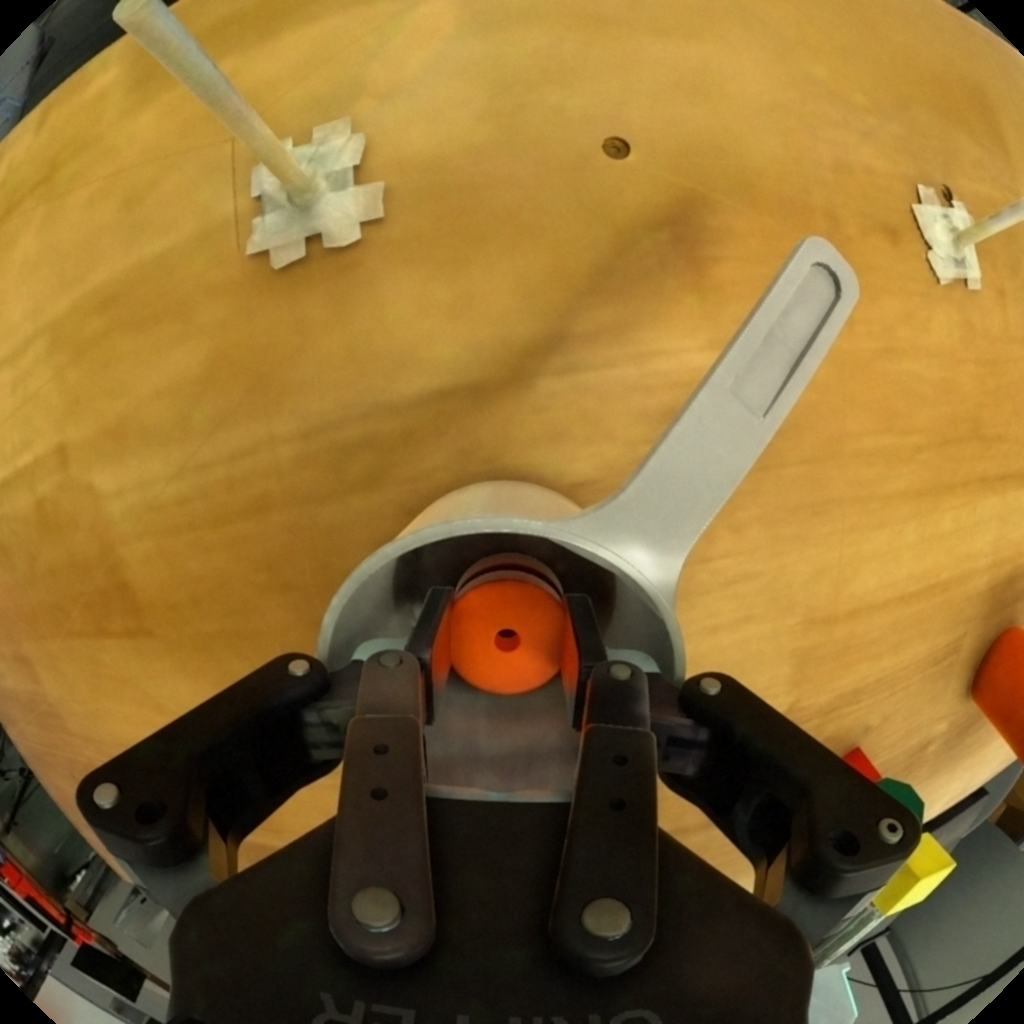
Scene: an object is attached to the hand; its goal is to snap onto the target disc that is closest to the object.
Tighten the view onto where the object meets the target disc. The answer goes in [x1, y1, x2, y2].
[410, 490, 640, 720]
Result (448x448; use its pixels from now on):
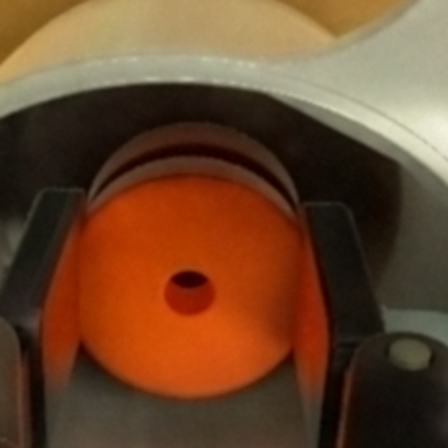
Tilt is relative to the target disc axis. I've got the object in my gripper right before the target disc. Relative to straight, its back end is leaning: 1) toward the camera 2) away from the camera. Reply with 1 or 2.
1
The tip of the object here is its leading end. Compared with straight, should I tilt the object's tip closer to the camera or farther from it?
Closer to the camera.
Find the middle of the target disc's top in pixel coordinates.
(192, 249)
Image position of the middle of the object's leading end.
(189, 266)
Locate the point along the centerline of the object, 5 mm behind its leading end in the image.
(189, 279)
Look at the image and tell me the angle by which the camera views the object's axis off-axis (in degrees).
23
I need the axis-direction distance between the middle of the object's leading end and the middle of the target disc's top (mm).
6
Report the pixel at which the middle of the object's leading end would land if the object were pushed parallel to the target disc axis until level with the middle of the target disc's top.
(189, 248)
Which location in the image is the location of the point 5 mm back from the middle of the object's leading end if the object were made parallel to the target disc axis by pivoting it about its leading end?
(189, 283)
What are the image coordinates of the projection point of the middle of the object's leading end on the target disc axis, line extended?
(191, 266)
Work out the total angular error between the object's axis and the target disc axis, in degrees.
7
